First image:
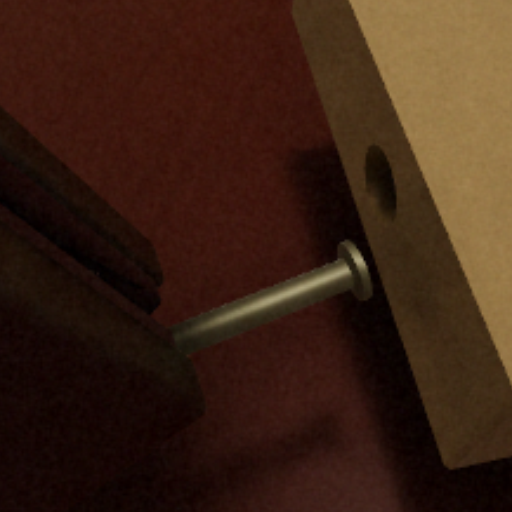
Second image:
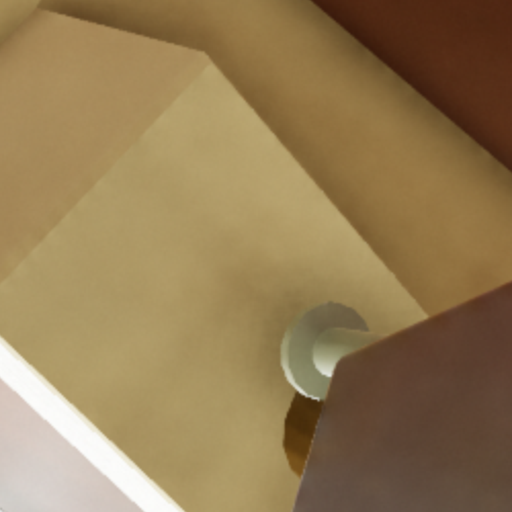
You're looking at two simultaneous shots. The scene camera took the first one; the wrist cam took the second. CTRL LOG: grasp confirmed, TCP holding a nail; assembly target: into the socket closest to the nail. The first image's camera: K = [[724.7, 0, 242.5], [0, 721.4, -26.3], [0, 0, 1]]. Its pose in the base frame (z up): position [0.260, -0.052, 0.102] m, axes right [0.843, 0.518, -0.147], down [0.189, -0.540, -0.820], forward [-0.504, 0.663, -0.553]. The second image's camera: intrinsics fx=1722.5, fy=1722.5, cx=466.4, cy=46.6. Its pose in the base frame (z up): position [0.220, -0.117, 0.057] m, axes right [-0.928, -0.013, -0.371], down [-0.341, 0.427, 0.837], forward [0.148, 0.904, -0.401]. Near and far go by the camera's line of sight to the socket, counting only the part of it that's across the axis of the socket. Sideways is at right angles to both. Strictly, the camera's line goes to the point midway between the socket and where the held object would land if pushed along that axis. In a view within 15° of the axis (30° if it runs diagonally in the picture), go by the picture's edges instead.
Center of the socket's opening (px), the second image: [342, 423]
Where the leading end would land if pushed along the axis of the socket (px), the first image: [403, 261]
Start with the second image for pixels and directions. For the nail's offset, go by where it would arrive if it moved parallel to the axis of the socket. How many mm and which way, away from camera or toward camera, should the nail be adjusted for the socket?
7.8 mm away from the camera.
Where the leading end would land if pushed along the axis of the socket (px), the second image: [282, 329]
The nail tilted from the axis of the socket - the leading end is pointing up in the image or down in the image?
Down
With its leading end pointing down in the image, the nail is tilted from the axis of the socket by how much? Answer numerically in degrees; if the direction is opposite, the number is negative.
8
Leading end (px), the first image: [358, 268]
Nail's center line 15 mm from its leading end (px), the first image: [223, 322]
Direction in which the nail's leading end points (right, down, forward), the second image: [-0.54, 0.07, 0.84]
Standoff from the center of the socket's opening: 5.0 mm
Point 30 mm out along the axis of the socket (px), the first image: [110, 220]
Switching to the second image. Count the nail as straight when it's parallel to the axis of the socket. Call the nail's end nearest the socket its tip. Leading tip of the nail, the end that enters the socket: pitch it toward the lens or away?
Toward the lens
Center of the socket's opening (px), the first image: [379, 184]
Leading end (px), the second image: [323, 350]
